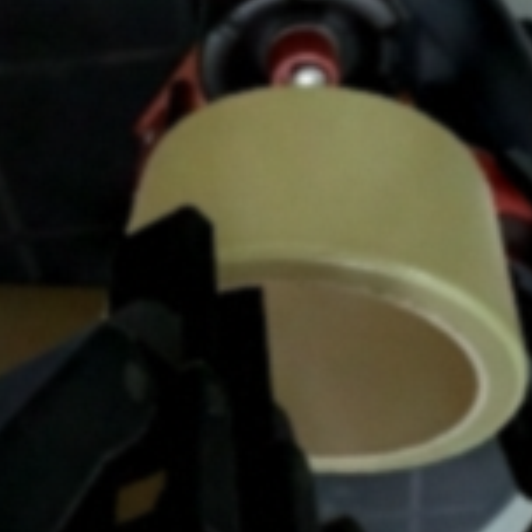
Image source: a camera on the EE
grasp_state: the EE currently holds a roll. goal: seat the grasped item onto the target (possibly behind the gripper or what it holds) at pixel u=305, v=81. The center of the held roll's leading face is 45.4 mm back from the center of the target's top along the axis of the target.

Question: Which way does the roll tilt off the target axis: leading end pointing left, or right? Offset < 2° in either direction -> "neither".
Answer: Right
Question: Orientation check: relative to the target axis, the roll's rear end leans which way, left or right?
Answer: Left
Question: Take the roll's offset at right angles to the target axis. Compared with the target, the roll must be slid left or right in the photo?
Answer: Right
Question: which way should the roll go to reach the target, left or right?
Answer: right
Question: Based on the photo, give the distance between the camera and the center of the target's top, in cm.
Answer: 24.2 cm
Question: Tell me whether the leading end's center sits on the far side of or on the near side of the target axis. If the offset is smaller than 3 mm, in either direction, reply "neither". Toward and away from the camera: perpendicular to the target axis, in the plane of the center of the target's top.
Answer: Far side
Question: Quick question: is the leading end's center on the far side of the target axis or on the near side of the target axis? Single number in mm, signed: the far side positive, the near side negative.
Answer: +11.2
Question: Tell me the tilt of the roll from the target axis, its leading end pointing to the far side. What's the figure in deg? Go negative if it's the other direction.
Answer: -5
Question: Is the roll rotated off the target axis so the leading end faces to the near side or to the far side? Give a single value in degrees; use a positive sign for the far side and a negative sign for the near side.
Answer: -5
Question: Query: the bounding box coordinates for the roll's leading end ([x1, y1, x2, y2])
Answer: [144, 81, 489, 305]
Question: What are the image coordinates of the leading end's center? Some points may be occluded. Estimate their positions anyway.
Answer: (312, 208)
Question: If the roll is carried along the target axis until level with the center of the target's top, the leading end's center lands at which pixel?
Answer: (297, 109)
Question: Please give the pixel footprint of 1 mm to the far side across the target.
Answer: 2.4
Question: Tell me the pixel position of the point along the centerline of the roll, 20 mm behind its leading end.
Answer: (309, 271)
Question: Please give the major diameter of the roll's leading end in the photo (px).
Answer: 347
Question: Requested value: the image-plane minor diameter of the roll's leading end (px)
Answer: 223
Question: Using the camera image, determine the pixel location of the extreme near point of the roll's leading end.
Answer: (288, 81)
